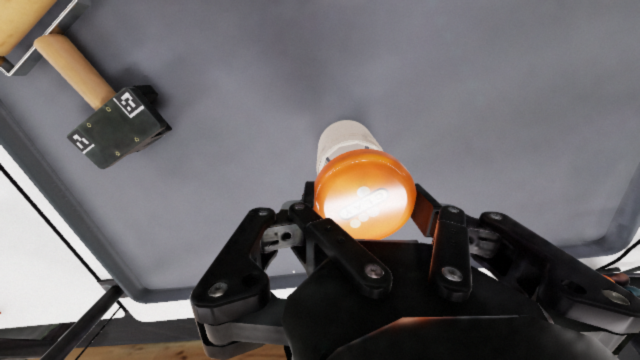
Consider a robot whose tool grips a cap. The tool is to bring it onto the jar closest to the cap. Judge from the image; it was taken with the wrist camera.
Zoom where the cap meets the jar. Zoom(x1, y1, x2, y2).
zoom(260, 80, 440, 260)
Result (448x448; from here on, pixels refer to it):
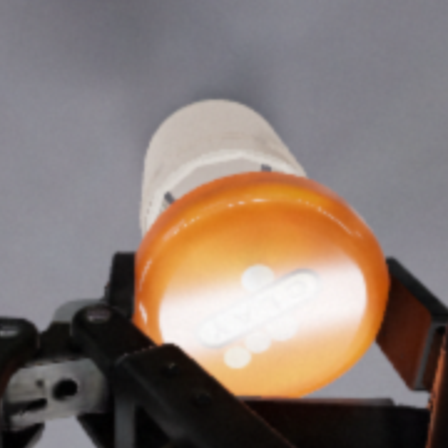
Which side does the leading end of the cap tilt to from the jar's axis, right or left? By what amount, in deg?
0 degrees
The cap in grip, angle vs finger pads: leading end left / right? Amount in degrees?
0 degrees
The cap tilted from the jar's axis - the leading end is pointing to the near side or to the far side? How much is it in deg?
1 degree to the near side
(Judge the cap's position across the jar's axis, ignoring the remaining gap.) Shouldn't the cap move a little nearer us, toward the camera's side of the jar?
No
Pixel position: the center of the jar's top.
(232,235)
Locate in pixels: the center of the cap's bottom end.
(252,285)
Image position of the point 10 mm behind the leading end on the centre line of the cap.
(257,303)
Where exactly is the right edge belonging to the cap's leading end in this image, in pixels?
(374,251)
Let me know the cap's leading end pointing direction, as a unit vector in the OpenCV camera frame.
[0.00, -0.45, 0.89]
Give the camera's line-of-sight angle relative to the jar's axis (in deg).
26
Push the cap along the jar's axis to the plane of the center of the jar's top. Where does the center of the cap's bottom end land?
(233,223)
